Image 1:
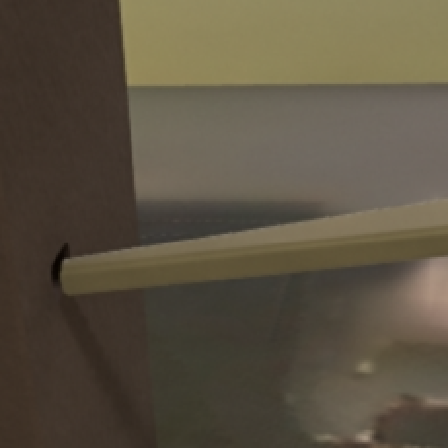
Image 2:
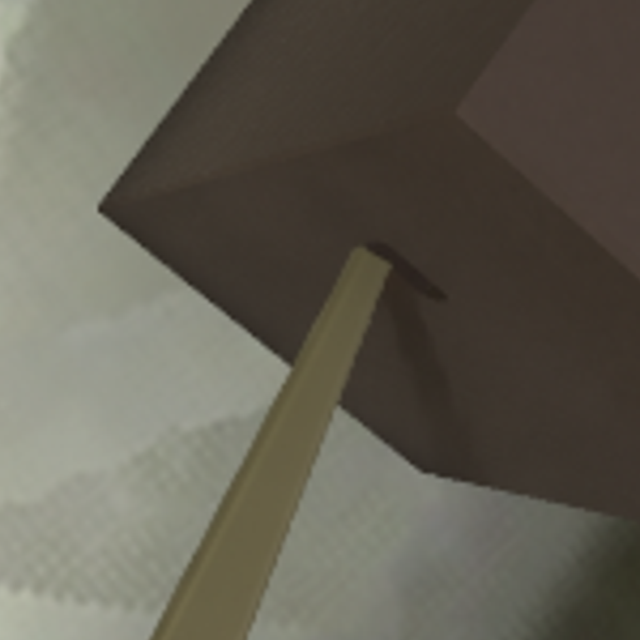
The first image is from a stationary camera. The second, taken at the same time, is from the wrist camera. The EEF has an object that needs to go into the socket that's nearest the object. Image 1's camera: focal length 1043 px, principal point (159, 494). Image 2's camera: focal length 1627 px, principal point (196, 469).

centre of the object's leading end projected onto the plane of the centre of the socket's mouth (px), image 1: (52, 277)
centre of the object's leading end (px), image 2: (372, 256)
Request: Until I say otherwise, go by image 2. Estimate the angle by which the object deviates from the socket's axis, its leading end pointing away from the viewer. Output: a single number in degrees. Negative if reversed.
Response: 0.7
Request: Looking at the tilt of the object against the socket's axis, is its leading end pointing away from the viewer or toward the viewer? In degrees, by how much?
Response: away, 0.7 degrees
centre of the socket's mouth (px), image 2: (406, 271)
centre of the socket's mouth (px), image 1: (61, 272)
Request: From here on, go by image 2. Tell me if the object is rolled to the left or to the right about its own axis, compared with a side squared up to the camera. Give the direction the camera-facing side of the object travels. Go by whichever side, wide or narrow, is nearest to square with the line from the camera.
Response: right
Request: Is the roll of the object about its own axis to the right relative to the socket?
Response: no
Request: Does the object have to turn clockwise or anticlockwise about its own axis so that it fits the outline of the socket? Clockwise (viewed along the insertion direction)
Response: clockwise
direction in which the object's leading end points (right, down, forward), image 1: [-0.99, 0.11, 0.08]
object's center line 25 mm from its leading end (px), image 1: (353, 239)
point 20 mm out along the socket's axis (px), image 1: (287, 274)
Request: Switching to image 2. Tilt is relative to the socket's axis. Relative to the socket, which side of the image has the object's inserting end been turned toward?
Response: Left
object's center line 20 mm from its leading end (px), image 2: (246, 535)
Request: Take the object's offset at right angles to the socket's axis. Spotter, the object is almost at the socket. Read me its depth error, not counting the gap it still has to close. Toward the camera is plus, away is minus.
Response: +1 mm
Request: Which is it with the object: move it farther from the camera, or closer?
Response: Move it farther from the camera, 1 mm.
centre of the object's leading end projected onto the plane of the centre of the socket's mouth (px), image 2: (380, 245)
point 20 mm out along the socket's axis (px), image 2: (230, 516)
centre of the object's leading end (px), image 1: (62, 278)
